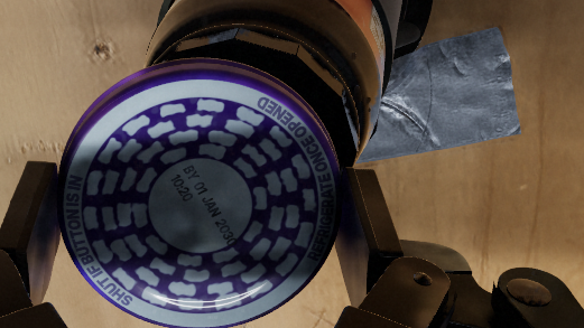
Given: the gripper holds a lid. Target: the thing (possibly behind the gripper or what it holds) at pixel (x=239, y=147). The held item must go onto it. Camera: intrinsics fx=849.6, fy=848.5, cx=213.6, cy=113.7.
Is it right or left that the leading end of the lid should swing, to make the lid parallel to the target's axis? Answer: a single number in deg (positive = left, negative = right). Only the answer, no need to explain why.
-10
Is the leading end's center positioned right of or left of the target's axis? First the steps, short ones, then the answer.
Leading end at (199, 193), target at (239, 147)
Gap along the axis ≈ 23.9 mm
Pushed straight on, it lands at (218, 145)
Its miss has a component of 19.5 px left
Scale that way ≈ 3.81 px/mm
Offset = 19.5 / 3.81 = 5.1 mm
=> left
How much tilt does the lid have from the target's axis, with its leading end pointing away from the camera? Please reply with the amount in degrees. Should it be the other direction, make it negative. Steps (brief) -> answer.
Leading end at (199, 193)
10 mm back along its center line: (200, 211)
If it were straight, that would be at (190, 215)
The difference has a component of 6.9 px closer to the camera
At about 3.61 px/mm, that's 6.9 / 3.61 = 1.9 mm
Its rear end leans asin(1.9 / 10) = 11° that way, so its leading end points farther from the camera
=> 11
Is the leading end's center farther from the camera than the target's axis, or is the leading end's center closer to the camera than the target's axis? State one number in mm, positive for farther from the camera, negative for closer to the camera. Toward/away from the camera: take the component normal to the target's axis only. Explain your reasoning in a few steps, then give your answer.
Leading end at (199, 193), target at (239, 147)
Gap along the axis ≈ 23.9 mm
Pushed straight on, it lands at (218, 145)
Its miss has a component of 5.9 px farther from the camera
Scale that way ≈ 3.29 px/mm
Offset = 5.9 / 3.29 = 1.8 mm
=> 1.8
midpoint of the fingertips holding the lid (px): (199, 187)
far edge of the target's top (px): (205, 234)
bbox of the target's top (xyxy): [128, 39, 356, 243]
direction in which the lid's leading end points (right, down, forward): [-0.03, -0.33, 0.94]
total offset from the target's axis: 5.4 mm
